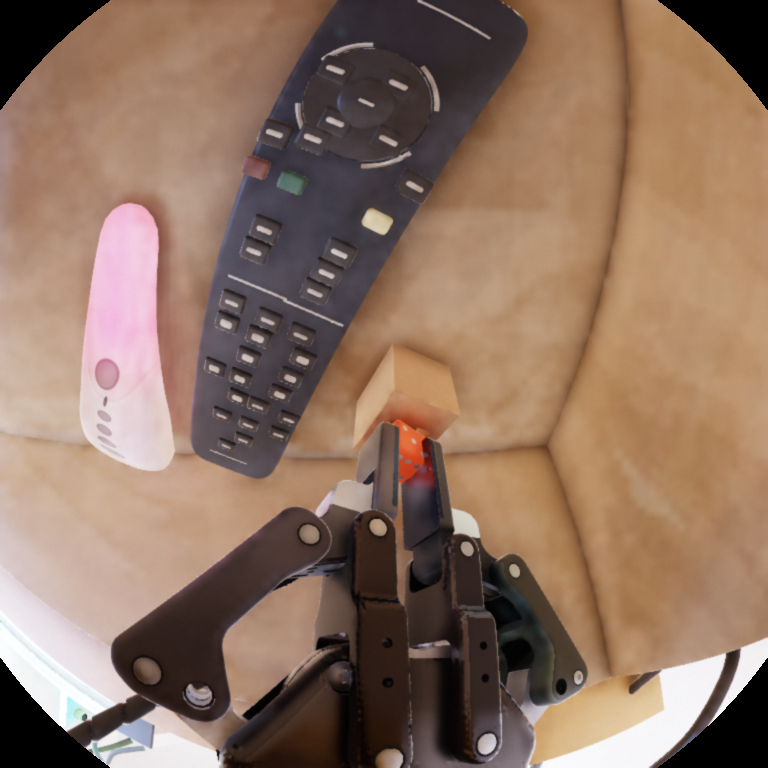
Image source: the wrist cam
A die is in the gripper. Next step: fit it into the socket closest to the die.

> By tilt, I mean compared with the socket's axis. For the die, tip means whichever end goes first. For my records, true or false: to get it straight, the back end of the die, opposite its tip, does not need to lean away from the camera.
False
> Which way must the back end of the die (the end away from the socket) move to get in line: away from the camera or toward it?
Away from the camera
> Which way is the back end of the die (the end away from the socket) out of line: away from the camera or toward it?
Toward it
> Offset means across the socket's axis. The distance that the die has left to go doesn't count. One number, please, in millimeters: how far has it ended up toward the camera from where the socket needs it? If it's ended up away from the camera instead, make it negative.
+2 mm
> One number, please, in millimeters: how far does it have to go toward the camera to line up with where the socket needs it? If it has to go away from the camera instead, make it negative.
-2 mm
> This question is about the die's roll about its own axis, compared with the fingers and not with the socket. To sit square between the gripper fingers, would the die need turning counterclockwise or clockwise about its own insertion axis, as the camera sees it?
Counterclockwise
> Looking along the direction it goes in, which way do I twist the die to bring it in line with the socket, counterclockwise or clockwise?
Twist it 14° counterclockwise.
